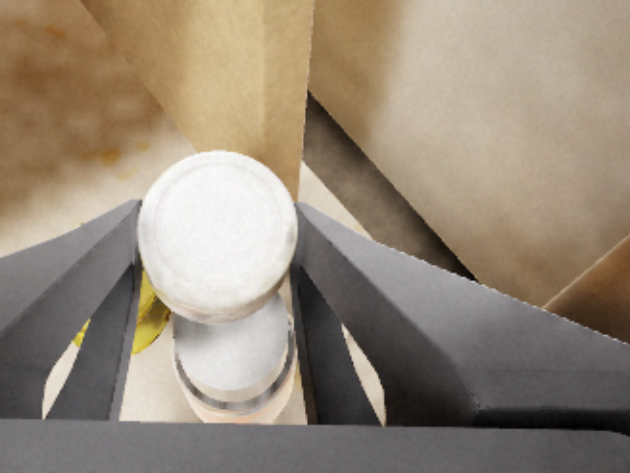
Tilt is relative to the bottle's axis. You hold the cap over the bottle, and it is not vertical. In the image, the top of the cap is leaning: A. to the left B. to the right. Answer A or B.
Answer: B
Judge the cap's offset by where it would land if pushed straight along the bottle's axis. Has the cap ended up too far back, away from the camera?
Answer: Yes
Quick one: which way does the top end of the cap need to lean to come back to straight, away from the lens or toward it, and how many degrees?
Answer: Away from the lens, 7°
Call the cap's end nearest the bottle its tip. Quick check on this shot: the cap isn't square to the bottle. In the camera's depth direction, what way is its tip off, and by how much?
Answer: Away from the camera, 7°
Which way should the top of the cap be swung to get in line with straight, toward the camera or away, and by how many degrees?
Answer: Away from the camera, 7°
